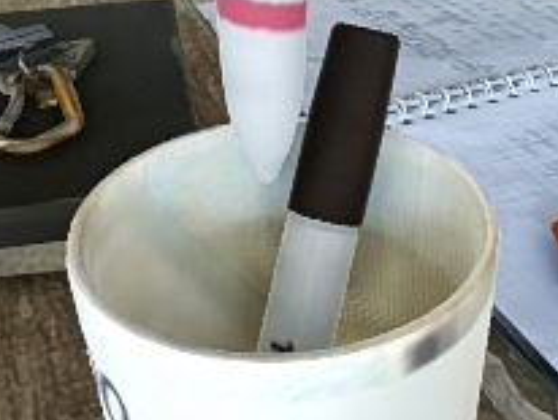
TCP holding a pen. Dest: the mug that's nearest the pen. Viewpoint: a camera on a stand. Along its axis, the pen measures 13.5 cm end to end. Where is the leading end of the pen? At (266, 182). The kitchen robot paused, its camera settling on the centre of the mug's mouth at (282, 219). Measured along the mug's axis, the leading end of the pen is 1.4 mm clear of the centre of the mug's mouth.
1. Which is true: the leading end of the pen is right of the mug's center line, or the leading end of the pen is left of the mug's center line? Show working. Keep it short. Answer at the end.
Lower end at (266, 182), mug at (282, 219)
Gap along the axis ≈ 1.4 mm
Pushed straight in, it lands at (266, 188)
Its miss has a component of 14.2 px left
Scale that way ≈ 4.87 px/mm
Offset = 14.2 / 4.87 = 2.9 mm
Answer: left
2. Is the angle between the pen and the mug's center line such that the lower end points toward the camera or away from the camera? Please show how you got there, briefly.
If it were straight, the pen would be seen about 59° from end-on
It's seen about 43° from end-on
Its rear end leans 59 - 43 = 16° toward the camera, so its lower end points away from the camera
Answer: away
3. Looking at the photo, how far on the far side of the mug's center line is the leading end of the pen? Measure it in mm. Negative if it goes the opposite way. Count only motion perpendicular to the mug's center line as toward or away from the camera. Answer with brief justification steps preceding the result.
Lower end at (266, 182), mug at (282, 219)
Gap along the axis ≈ 1.4 mm
Pushed straight in, it lands at (266, 188)
Its miss has a component of 32.2 px away from the camera
Scale that way ≈ 2.59 px/mm
Offset = 32.2 / 2.59 = 12.4 mm
Answer: 12.4
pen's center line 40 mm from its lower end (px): (262, 33)
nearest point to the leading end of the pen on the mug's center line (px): (282, 213)
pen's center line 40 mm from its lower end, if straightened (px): (257, 4)
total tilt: 17°
